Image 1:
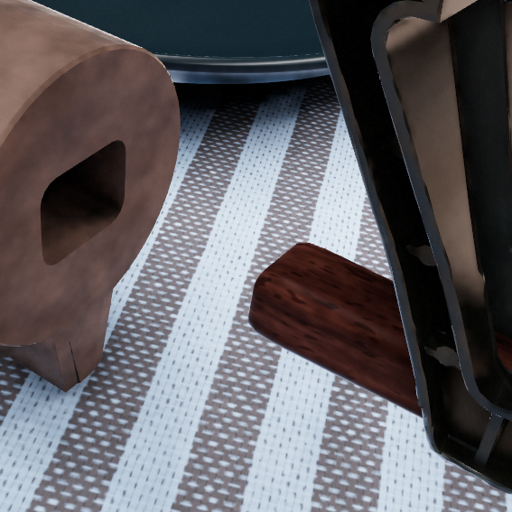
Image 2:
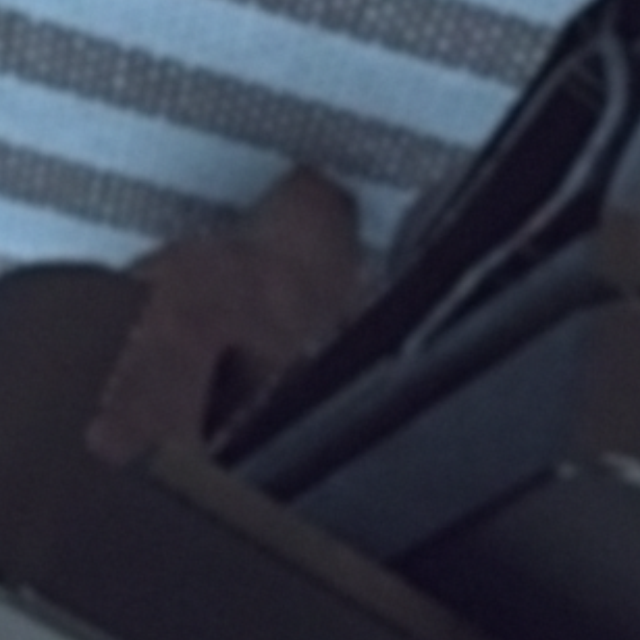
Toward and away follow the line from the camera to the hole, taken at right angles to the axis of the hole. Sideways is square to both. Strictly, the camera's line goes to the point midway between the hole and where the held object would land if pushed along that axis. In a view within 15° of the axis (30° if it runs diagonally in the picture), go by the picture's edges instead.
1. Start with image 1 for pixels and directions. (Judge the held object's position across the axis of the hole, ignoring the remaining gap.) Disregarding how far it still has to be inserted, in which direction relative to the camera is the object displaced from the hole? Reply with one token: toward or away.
away

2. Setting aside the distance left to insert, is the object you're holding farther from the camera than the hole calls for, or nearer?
Farther

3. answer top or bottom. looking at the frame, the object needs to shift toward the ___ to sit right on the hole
bottom

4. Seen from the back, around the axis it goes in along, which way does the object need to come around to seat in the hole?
Counterclockwise

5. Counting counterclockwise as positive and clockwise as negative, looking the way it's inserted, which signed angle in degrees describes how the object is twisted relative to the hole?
-7°

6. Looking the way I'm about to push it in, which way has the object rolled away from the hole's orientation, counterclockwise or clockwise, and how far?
Clockwise, 7°.
